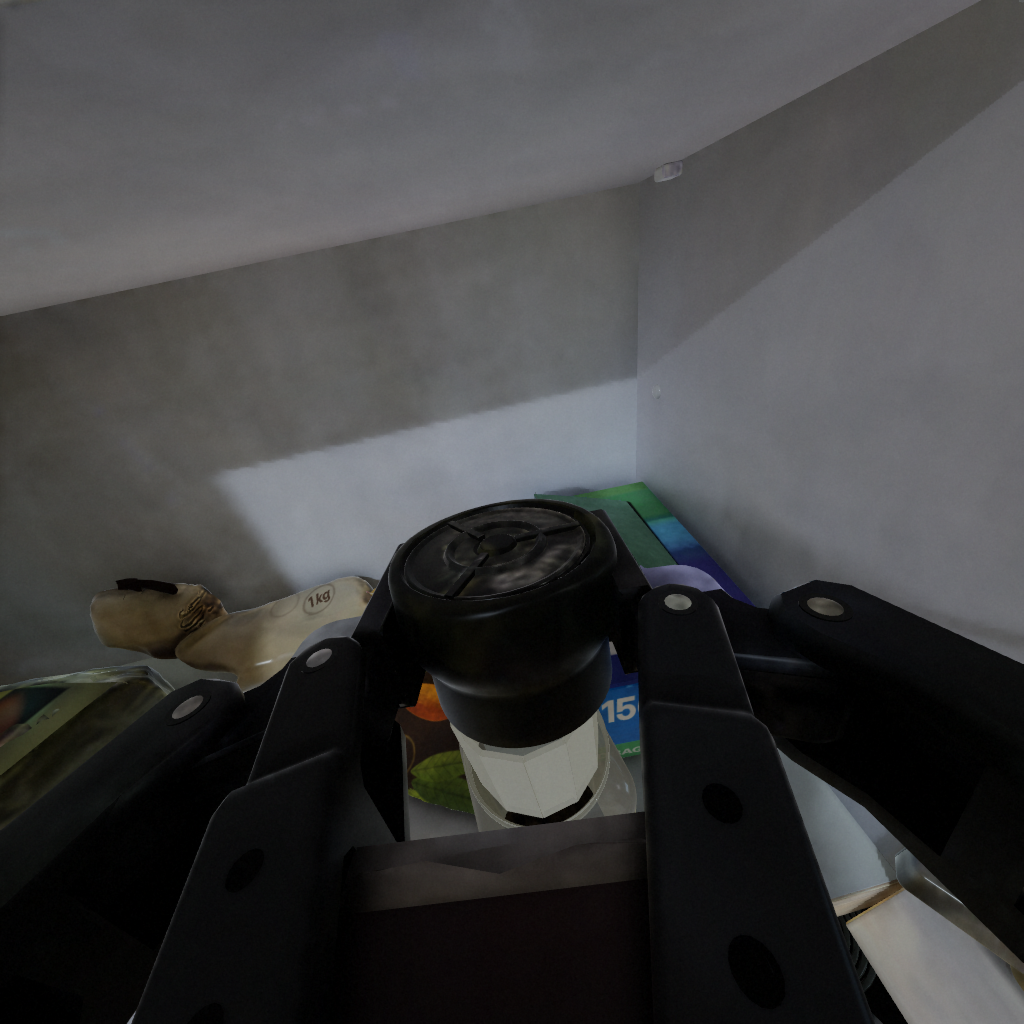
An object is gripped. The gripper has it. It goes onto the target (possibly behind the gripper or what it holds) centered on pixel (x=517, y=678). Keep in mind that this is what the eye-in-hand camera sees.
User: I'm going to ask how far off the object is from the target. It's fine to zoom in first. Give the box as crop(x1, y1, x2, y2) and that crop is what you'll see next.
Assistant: crop(320, 520, 730, 930)
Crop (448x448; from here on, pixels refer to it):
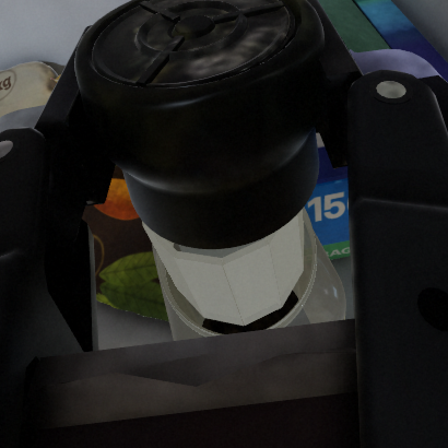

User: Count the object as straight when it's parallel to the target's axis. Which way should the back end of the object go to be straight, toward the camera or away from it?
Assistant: Toward the camera, by 10°.

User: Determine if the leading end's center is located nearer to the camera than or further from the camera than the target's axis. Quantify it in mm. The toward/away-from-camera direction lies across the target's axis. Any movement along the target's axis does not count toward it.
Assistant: 0 mm

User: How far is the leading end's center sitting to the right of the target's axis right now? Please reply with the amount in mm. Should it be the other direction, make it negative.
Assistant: 2

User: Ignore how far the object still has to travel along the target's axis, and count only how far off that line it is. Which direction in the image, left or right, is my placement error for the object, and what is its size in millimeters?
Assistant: Right, 2 mm
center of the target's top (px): (215, 172)
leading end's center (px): (221, 159)
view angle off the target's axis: 33°
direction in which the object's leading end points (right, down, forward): [0.18, 0.91, 0.38]
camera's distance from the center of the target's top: 11.0 cm
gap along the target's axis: 4 mm
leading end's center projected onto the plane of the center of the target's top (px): (224, 169)
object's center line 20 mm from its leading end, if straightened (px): (207, 107)
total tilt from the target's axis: 10°
